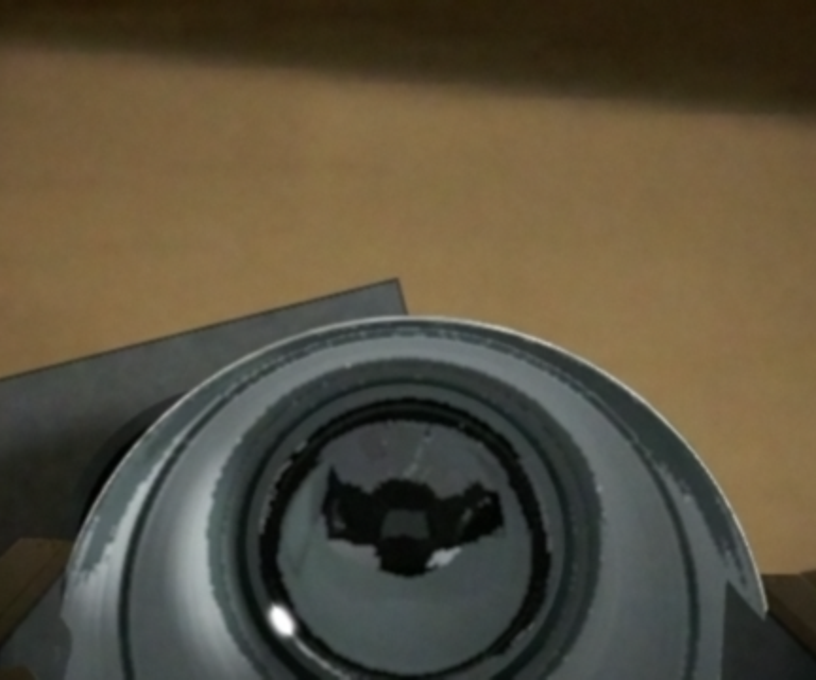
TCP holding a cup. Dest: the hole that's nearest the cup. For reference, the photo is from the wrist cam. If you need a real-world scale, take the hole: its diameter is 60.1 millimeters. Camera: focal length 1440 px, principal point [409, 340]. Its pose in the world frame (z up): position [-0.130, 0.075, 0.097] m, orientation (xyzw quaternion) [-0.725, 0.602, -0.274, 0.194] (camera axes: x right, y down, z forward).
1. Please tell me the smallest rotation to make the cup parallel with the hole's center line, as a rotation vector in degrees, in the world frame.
[-2, 11, -3]
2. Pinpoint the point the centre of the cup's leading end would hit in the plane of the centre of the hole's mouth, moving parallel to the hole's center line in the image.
[407, 550]
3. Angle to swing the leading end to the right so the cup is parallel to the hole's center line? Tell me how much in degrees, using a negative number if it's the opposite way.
1
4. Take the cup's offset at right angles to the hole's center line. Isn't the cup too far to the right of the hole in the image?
Yes
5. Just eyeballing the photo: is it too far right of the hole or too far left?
It's too far right.
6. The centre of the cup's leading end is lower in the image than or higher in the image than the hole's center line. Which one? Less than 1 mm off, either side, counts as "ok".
ok
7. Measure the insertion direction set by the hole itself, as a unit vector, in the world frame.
[0.46, -0.10, -0.88]
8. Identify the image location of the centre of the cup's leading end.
[405, 541]
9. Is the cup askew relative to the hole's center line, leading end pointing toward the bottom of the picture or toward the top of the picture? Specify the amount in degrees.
12° up
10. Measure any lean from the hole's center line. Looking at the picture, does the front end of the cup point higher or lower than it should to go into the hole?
higher
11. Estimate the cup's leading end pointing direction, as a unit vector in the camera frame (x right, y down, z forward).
[-0.01, 0.01, 1.00]
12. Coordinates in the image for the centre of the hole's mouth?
[229, 553]
